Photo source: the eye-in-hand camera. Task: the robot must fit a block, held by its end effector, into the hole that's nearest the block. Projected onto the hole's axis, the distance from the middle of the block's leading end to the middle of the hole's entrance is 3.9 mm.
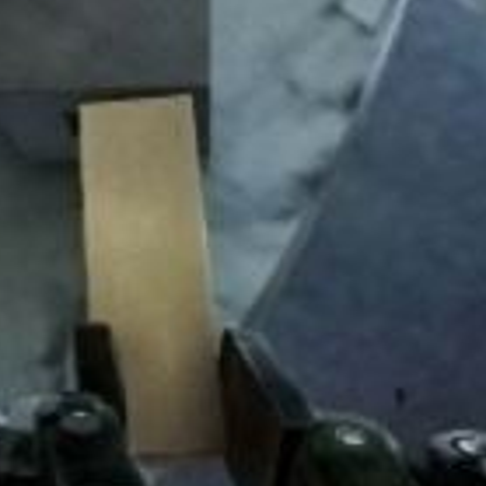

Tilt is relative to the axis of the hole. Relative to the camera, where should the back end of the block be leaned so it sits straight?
Away from the camera
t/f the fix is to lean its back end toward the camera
false
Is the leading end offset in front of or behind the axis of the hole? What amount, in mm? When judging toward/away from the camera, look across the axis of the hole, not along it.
Can't tell exactly from this view: probably between 20 mm in front and 10 mm in front. I'd look again from closer, or from another side.
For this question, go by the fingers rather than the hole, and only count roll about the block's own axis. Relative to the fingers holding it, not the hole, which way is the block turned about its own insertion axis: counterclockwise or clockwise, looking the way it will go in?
Counterclockwise
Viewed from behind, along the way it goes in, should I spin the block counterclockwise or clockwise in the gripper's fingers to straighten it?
clockwise
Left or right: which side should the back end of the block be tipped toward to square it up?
Left
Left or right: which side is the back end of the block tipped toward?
Right
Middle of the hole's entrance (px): (120, 123)
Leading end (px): (134, 115)
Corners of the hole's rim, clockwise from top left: (61, 112), (173, 108), (176, 134), (71, 136)
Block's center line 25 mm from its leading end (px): (142, 217)
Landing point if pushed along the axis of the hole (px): (135, 99)
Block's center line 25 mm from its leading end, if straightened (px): (132, 222)
